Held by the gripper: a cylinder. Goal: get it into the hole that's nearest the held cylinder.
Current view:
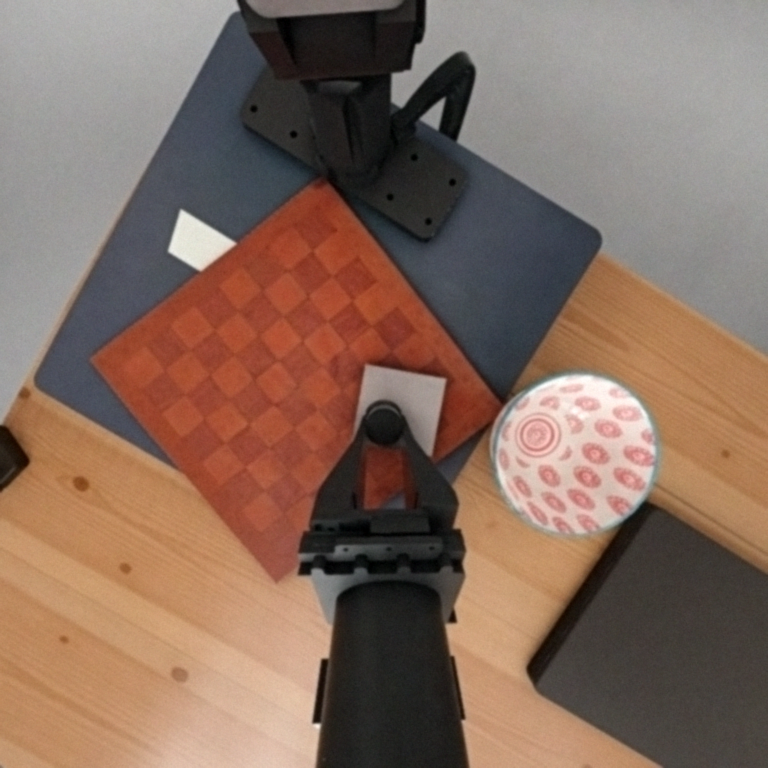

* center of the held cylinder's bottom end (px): [383, 421]
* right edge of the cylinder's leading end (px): [400, 421]
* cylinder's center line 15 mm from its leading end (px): [383, 425]
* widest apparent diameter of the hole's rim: 39 px
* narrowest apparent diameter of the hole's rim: 38 px
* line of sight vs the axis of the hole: 11 deg
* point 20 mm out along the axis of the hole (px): [383, 423]
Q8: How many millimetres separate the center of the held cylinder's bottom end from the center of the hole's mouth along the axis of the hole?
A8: Can't tell exactly when looking along the axis: about 0 to 9 mm. A side view would settle it.
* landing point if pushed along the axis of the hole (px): [383, 421]
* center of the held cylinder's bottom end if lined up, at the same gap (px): [383, 419]
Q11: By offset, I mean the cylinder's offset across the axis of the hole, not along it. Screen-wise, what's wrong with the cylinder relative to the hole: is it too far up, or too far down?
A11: It's too far down on the screen.
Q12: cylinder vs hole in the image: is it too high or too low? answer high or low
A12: low
